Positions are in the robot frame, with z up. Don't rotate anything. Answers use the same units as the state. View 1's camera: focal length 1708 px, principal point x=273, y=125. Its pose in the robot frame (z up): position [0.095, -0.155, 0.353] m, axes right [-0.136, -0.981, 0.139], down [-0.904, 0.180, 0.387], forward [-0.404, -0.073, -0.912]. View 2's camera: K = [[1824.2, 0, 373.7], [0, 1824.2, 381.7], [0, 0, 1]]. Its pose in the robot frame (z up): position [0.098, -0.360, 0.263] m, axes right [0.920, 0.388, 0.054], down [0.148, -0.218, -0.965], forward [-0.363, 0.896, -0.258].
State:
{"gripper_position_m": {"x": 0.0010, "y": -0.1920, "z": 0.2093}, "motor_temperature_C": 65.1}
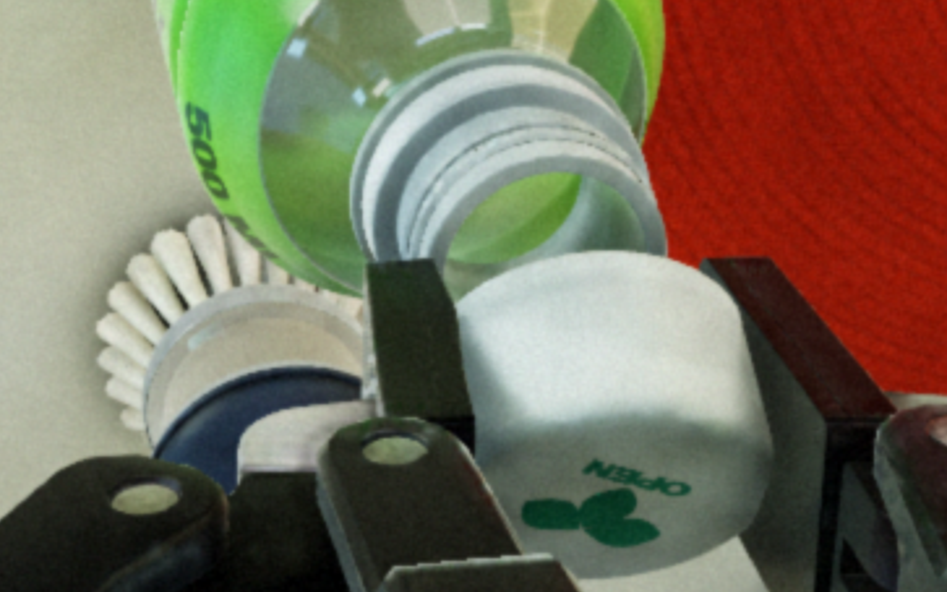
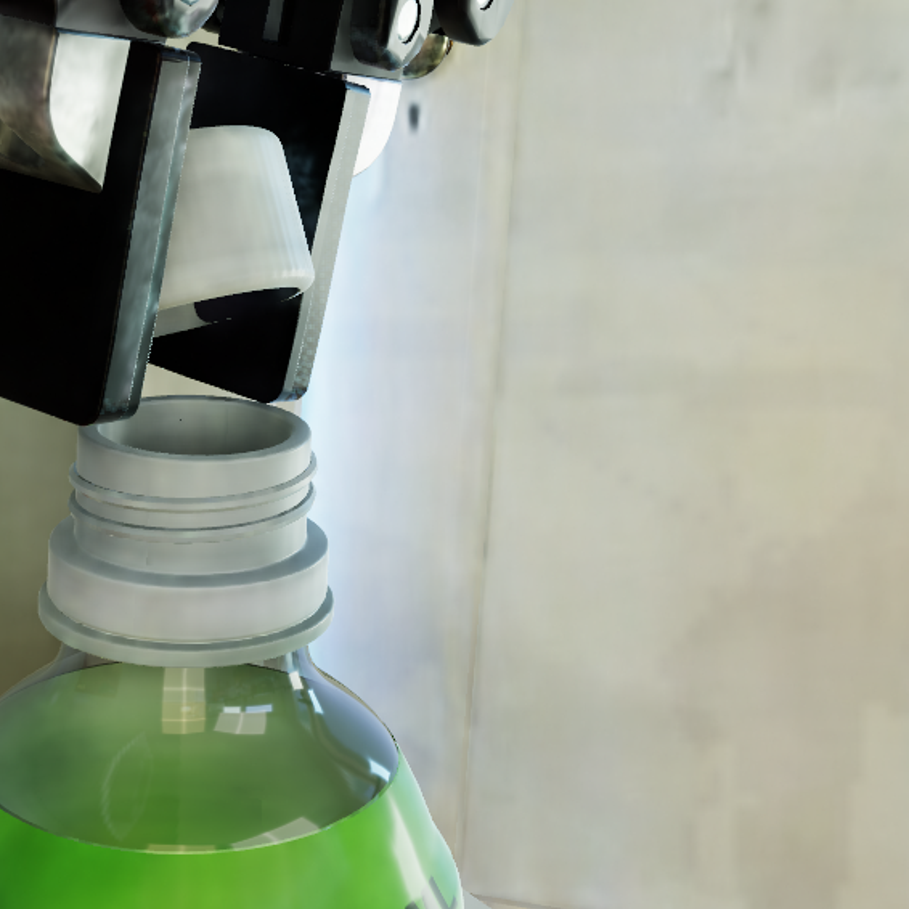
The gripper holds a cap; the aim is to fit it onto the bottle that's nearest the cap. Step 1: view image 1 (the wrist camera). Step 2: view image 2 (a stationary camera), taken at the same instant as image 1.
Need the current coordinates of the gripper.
{"x": 0.0010, "y": -0.1920, "z": 0.2093}
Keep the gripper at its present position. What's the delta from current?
{"x": 0.0000, "y": 0.0000, "z": 0.0000}
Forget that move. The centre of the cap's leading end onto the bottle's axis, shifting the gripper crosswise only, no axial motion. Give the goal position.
{"x": 0.0031, "y": -0.1921, "z": 0.2093}
